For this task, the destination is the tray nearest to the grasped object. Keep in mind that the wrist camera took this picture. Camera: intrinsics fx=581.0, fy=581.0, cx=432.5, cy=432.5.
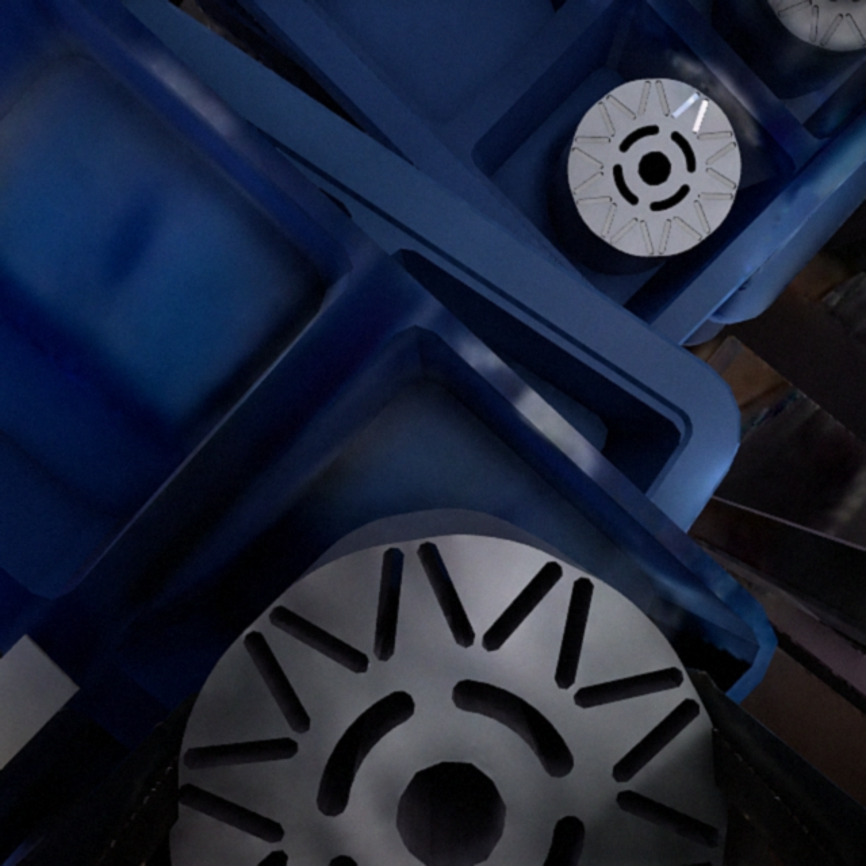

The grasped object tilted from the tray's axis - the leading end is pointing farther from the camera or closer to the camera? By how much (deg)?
farther, 6 degrees
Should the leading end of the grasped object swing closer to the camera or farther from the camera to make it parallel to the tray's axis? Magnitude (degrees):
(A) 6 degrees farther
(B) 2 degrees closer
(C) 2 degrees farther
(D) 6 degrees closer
D
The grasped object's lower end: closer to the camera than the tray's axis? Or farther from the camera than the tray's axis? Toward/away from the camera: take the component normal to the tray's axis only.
farther
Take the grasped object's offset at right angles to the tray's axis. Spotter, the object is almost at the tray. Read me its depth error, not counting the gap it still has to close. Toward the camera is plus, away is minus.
-4.3 mm
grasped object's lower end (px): (441, 692)
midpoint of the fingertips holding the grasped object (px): (444, 707)
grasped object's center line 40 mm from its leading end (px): (451, 813)
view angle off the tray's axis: 24 degrees
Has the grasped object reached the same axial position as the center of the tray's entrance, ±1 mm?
no
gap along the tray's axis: 10.2 mm
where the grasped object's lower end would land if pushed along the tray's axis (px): (439, 669)
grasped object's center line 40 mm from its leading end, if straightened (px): (452, 844)
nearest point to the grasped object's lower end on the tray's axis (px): (443, 671)
